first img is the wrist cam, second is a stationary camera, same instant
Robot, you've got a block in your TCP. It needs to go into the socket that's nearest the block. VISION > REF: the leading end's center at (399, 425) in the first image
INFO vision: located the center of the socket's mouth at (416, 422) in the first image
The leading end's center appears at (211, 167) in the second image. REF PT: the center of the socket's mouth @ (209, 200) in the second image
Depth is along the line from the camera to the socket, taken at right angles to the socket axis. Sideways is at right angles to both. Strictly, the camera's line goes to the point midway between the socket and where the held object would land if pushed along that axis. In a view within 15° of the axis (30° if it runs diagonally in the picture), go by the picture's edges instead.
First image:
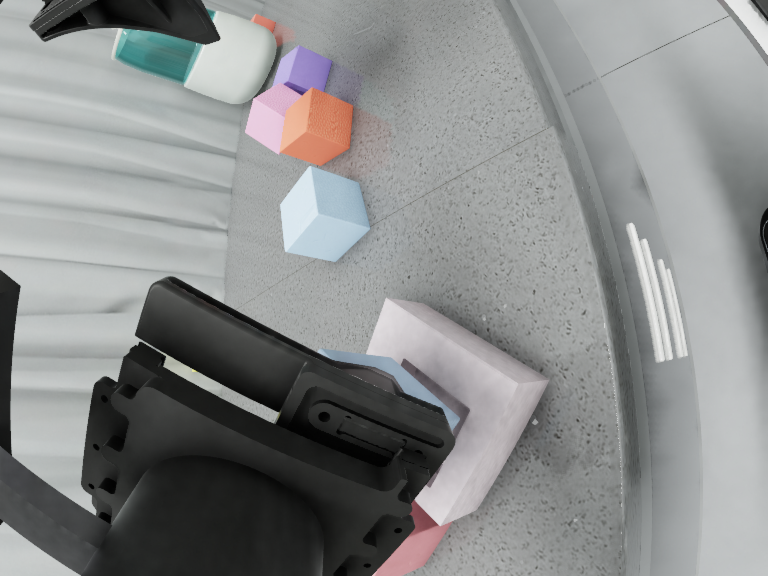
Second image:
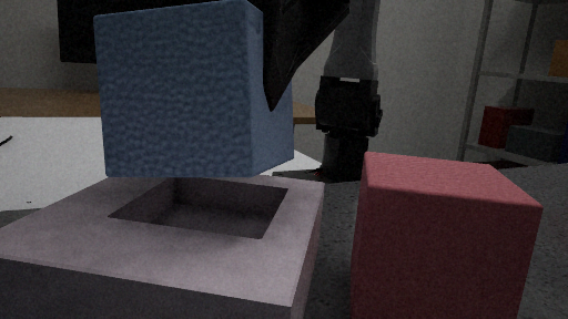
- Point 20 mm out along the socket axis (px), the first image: (391, 426)
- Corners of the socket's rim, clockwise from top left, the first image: (403, 357), (470, 409), (430, 488), (374, 431)
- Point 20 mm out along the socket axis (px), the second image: (211, 153)
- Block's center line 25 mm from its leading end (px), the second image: (207, 104)
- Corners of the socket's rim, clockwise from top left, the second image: (105, 217), (174, 174), (289, 188), (261, 239)
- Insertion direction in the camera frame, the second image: [-0.07, 0.97, 0.24]
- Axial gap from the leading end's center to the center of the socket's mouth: 0.0141 m
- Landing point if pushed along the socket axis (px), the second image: (209, 200)
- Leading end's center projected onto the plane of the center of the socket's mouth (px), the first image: (416, 422)
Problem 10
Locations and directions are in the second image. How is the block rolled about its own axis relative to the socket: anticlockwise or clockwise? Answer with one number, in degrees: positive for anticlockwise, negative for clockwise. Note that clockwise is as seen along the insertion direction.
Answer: -5
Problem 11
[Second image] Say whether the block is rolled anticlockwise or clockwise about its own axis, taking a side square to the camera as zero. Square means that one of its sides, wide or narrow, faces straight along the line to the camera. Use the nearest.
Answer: Clockwise
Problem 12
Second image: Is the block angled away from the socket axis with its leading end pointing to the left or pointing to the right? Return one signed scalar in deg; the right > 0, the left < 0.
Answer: 5
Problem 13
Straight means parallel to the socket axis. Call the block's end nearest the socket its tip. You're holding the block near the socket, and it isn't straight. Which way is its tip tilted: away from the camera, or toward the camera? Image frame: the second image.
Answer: toward
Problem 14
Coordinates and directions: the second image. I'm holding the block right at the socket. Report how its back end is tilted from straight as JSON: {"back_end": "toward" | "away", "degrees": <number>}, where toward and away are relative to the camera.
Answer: {"back_end": "away", "degrees": 9}
